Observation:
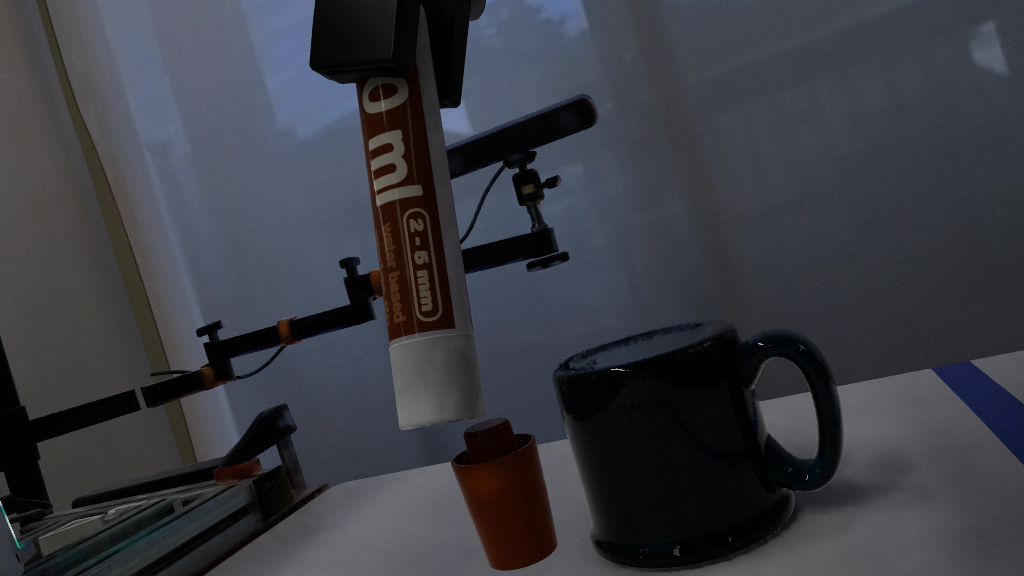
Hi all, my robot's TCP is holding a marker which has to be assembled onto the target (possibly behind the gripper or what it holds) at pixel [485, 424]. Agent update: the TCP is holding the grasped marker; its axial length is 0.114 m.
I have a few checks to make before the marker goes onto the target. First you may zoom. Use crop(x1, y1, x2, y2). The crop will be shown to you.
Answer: crop(300, 210, 620, 530)
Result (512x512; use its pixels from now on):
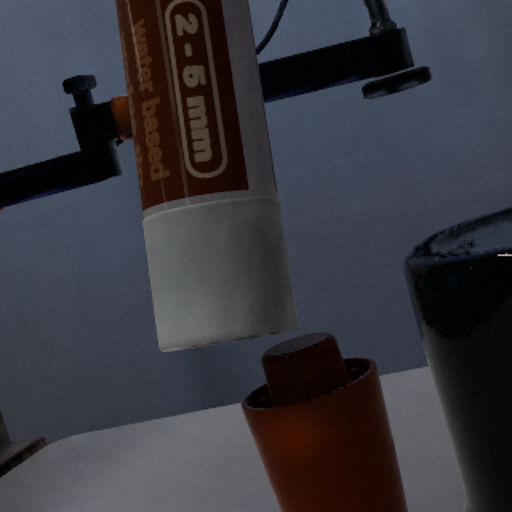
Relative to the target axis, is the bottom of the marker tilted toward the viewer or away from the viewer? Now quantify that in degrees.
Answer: Toward, 12°
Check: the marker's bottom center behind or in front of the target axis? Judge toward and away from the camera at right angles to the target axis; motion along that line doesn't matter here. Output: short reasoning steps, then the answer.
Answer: Bottom at (230, 340), target at (296, 343)
Gap along the axis ≈ 3.7 mm
Pushed straight on, it lands at (238, 368)
Its miss has a component of 6.5 px toward the viewer
Scale that way ≈ 1.63 px/mm
Offset = 6.5 / 1.63 = 4.0 mm
Answer: In front
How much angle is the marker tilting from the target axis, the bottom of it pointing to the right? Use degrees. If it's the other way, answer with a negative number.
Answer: -8
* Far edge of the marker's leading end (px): (230, 342)
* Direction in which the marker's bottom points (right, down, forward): [0.16, 0.97, -0.19]
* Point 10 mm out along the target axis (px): (274, 269)
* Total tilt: 14°
